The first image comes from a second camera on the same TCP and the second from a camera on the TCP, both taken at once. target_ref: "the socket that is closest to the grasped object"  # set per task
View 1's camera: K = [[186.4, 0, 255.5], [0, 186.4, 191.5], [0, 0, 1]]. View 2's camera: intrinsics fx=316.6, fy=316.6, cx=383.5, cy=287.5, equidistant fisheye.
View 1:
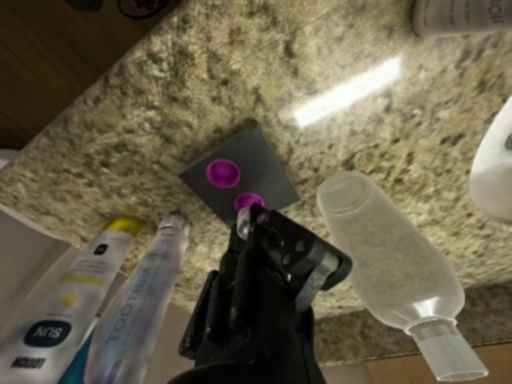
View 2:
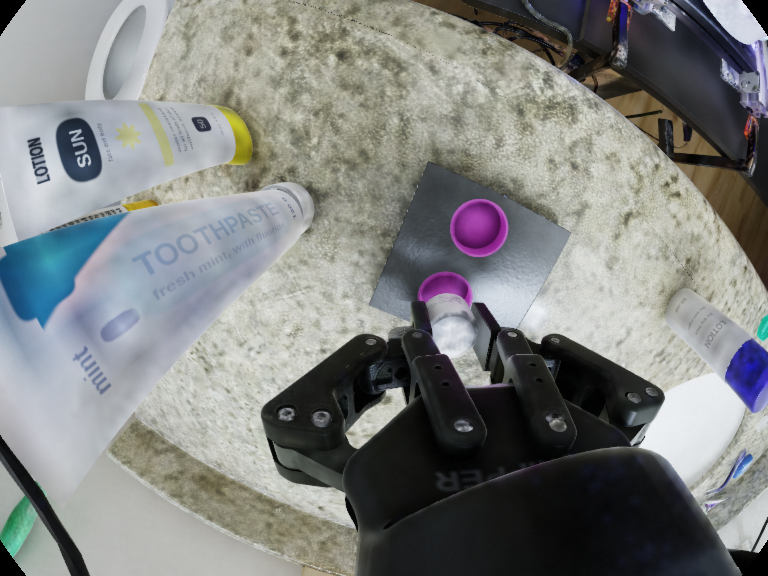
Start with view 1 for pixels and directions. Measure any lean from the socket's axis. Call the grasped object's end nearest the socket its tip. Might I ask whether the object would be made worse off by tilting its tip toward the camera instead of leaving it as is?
No
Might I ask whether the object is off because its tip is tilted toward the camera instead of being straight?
No
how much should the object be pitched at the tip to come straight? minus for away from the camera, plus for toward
+5°
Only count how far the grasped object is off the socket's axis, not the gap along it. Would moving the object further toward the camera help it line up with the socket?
Yes
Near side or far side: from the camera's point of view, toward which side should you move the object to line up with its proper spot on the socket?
Near side
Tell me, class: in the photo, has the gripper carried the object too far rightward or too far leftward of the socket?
It has carried it too far rightward.
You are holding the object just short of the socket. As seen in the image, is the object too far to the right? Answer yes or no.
Yes
